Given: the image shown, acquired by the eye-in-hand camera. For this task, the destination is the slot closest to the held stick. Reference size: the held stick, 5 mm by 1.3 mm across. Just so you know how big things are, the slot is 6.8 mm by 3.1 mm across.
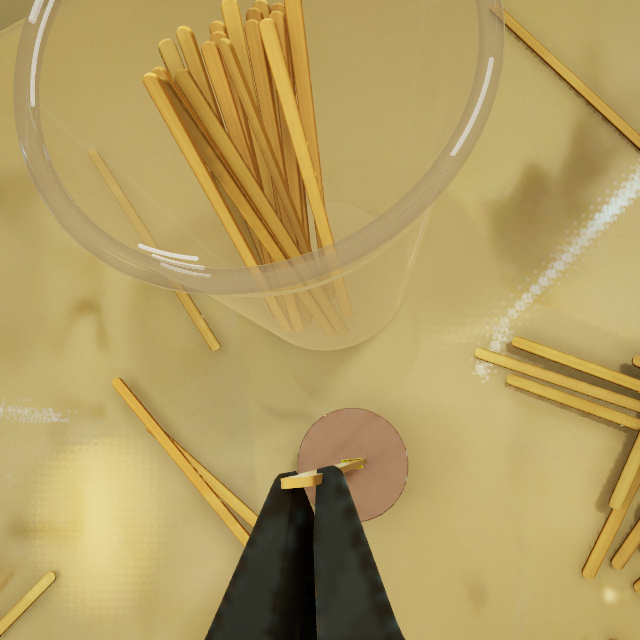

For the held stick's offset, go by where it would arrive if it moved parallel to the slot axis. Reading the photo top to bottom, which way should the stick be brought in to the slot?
Toward the bottom
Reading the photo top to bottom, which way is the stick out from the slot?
Toward the top
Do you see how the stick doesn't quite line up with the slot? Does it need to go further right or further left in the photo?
It needs to go further left.
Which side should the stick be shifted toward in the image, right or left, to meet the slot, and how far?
Left, 3.1 mm
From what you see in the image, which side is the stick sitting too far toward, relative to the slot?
The right
